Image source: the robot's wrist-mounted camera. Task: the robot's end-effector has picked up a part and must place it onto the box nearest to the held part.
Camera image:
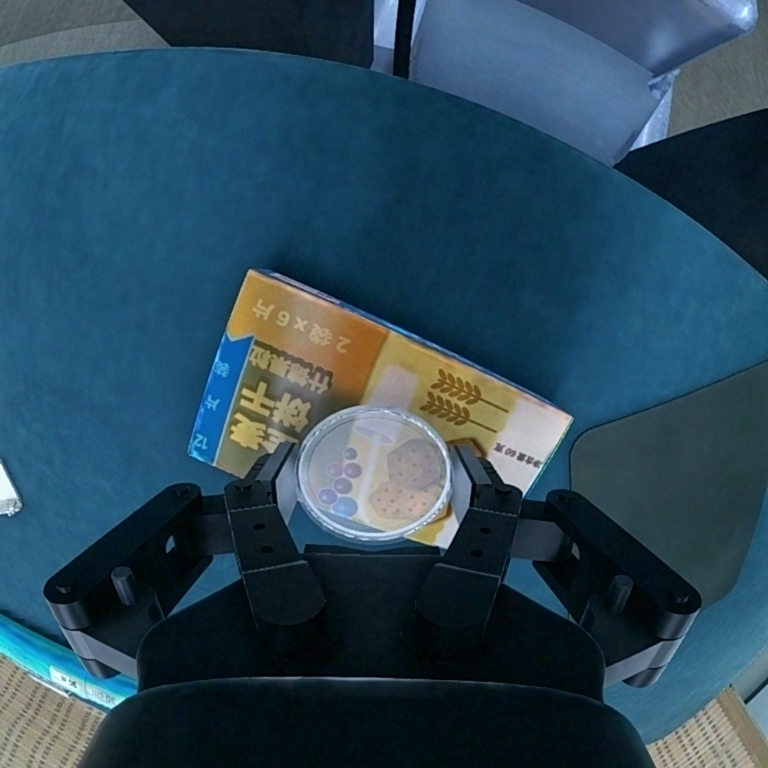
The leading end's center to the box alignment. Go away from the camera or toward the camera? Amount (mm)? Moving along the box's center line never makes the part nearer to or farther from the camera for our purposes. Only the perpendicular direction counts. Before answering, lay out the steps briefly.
Leading end at (374, 476), box at (378, 439)
Gap along the axis ≈ 15.4 mm
Pushed straight on, it lands at (373, 458)
Its miss has a component of 18.7 px away from the camera
Scale that way ≈ 2.15 px/mm
Offset = 18.7 / 2.15 = 8.7 mm
=> toward, 8.7 mm
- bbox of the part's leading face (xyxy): [296, 404, 451, 535]
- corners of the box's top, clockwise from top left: (243, 266), (574, 415), (479, 561), (186, 454)
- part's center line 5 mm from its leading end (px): (373, 483)
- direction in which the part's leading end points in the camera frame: [-0.01, -0.32, 0.95]
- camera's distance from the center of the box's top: 16.3 cm
